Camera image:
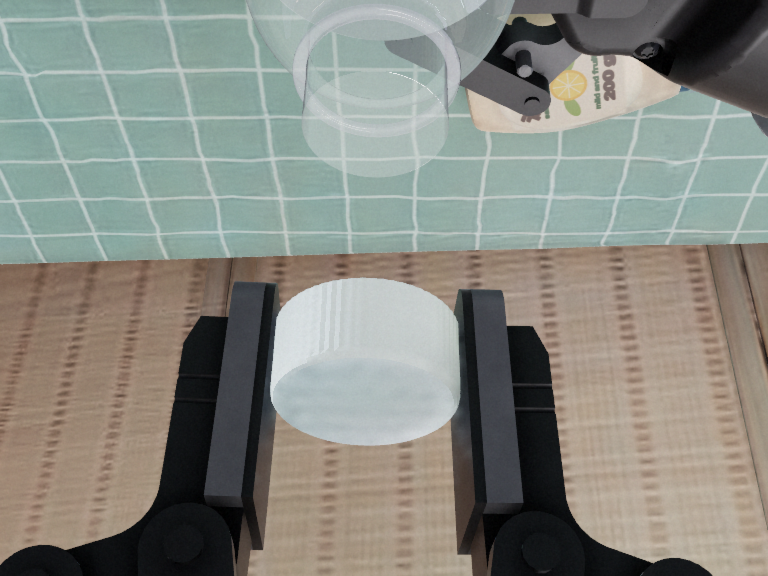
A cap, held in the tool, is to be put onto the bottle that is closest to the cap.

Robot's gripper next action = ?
Move the cap 12 mm toward the camera. Then slide it straight on.
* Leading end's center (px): (367, 331)
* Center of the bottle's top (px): (375, 128)
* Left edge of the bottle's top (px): (300, 126)
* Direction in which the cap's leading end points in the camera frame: [0.02, -0.80, 0.59]
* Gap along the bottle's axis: 35 mm
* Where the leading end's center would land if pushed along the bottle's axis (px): (371, 174)
